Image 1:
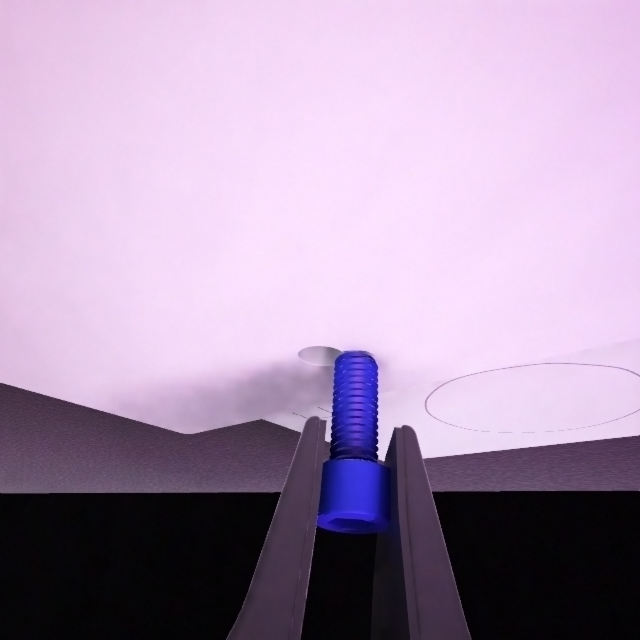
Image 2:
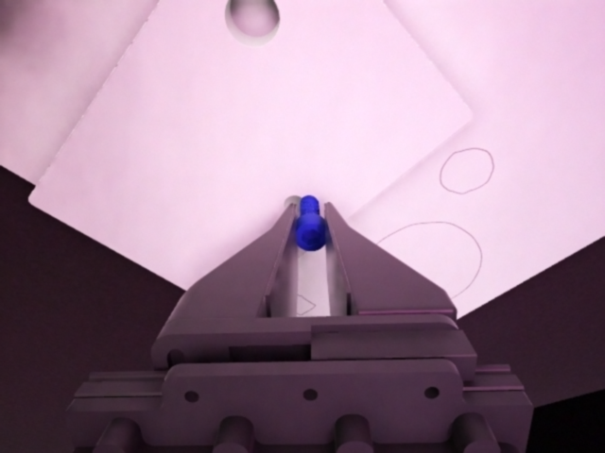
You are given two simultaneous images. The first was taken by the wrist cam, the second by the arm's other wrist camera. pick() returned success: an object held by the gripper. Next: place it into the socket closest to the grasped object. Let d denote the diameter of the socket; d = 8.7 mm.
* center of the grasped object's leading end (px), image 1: [356, 363]
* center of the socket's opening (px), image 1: [321, 356]
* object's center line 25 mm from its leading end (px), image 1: [352, 504]
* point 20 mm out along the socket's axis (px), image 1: [314, 467]
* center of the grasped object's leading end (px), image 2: [309, 203]
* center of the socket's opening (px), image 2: [294, 204]
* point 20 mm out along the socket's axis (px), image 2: [295, 233]
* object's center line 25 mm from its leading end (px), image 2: [311, 233]
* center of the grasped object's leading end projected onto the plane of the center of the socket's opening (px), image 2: [309, 201]
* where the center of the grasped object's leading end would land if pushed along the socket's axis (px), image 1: [356, 357]
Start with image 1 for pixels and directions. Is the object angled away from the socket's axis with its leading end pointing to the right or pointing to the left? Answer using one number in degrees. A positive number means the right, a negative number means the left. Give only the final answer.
0.1
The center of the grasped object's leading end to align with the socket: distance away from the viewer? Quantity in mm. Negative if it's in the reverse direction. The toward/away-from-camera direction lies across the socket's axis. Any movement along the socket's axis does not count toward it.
1
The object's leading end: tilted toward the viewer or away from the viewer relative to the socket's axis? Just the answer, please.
away
